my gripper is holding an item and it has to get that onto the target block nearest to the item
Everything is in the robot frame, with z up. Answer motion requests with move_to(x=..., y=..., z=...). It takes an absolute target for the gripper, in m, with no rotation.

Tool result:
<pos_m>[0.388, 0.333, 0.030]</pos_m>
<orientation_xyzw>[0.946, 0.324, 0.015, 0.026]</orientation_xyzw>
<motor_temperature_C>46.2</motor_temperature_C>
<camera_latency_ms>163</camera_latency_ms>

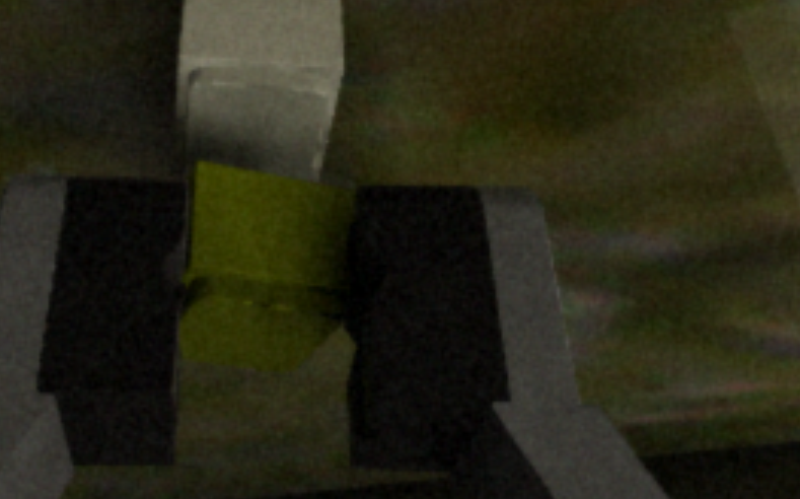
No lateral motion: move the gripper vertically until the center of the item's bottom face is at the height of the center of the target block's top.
move_to(x=0.388, y=0.333, z=0.023)
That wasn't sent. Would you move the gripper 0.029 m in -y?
move_to(x=0.388, y=0.304, z=0.030)
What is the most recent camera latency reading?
163 ms
